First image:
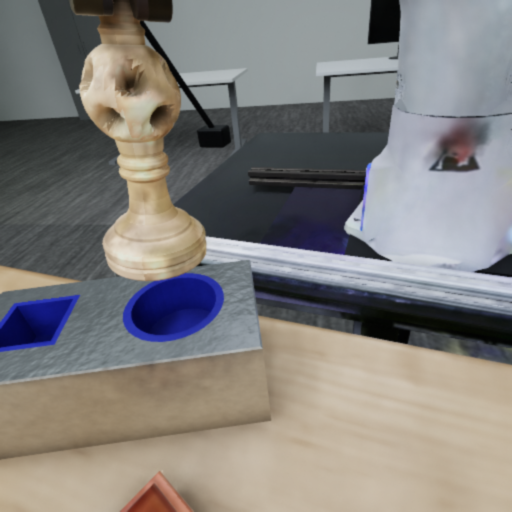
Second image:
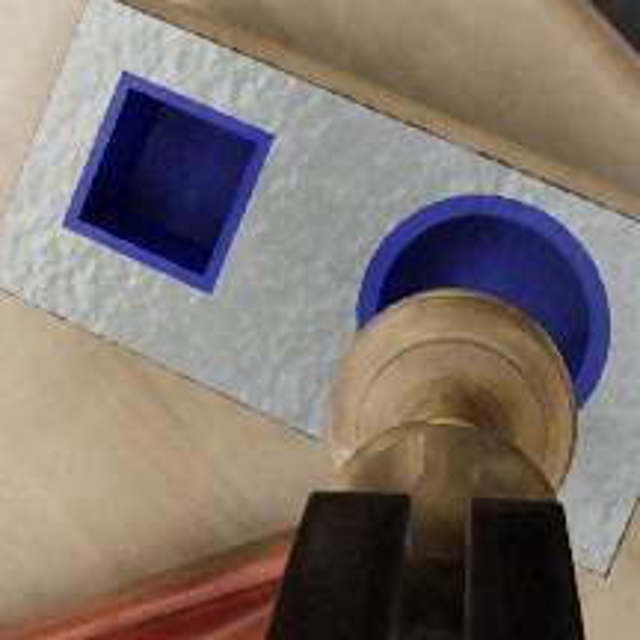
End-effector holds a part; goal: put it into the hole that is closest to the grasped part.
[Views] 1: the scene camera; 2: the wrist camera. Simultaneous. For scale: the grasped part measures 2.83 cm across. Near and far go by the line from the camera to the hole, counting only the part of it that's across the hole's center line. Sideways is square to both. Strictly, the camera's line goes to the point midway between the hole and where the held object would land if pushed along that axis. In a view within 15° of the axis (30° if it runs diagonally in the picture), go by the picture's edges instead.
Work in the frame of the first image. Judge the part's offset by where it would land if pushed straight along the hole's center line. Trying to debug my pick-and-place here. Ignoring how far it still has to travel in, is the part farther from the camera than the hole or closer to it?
Closer
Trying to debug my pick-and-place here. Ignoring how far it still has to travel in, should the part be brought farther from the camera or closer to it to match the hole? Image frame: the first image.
Farther
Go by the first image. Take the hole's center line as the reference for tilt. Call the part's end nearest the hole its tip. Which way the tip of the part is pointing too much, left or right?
It points too much to the left.
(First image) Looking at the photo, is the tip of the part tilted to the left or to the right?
To the left.
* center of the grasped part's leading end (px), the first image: (158, 254)
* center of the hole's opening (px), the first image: (174, 303)
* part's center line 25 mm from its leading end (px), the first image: (145, 171)
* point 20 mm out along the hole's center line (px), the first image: (159, 255)
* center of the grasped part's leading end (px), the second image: (452, 406)
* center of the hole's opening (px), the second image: (481, 322)
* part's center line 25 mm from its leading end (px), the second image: (448, 481)
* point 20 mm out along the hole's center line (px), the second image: (463, 353)
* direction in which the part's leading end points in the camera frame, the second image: [0.06, -0.01, 1.00]
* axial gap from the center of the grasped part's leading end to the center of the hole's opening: 24 mm
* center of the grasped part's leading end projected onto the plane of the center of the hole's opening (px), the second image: (475, 361)
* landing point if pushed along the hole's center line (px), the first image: (176, 313)
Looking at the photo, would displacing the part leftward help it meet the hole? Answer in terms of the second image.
No
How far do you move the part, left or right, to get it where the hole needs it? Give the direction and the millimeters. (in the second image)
1 mm right
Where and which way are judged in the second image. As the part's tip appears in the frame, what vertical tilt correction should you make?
Tip tilted down
